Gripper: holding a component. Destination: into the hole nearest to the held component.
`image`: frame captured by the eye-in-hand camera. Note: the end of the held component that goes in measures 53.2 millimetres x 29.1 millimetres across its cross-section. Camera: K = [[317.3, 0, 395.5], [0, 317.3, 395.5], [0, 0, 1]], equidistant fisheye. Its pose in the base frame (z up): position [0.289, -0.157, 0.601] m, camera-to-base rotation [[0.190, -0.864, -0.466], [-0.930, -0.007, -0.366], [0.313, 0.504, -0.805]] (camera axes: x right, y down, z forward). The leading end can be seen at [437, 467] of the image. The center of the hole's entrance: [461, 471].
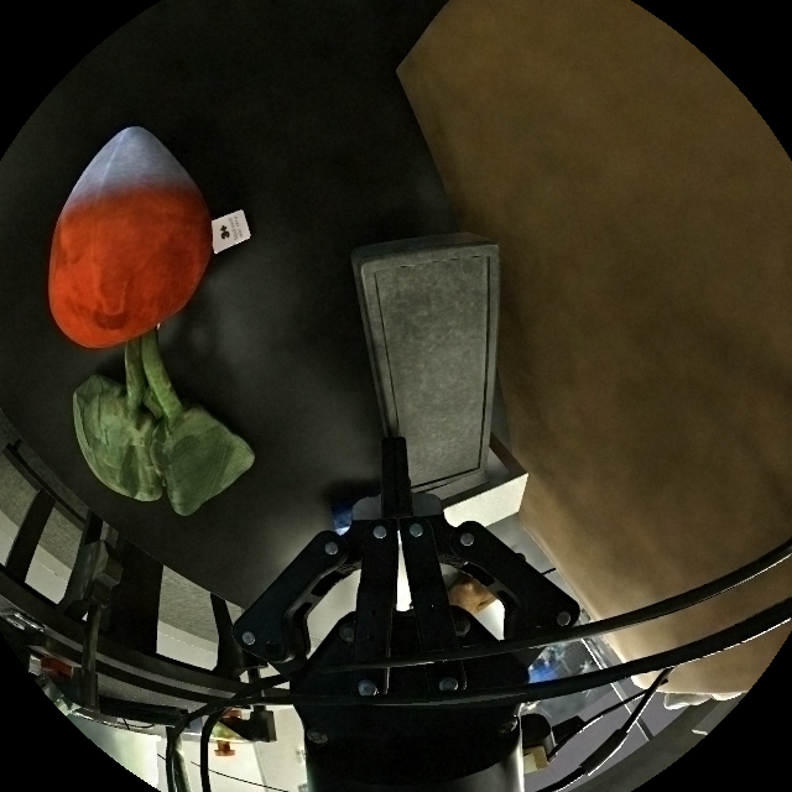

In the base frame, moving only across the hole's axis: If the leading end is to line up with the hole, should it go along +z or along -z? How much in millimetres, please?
3.1 mm +z

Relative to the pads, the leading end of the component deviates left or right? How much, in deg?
3 deg right

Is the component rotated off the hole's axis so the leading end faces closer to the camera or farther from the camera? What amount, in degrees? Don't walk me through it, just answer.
3 deg farther

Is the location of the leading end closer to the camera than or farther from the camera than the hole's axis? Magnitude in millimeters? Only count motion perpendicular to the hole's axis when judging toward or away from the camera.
3.4 mm closer

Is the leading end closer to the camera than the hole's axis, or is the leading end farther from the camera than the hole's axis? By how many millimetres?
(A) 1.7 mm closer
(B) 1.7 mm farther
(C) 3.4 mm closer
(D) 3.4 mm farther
C

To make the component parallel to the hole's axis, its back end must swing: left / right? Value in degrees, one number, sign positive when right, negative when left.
0

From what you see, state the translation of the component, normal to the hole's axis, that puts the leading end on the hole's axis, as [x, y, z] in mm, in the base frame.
[4.8, -14.0, 3.1]

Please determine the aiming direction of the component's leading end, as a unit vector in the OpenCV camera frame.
[0.12, 0.79, 0.61]

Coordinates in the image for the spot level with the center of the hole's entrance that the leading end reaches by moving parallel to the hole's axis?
[437, 476]

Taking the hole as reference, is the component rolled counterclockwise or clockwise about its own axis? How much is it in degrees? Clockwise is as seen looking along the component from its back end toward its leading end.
5 deg clockwise

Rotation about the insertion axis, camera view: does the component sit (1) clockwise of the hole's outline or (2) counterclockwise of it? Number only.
1

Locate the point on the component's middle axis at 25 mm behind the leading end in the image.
[436, 438]

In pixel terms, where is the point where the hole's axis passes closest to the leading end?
[461, 462]

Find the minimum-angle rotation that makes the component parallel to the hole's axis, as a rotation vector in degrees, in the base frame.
[-1, 3, -1]
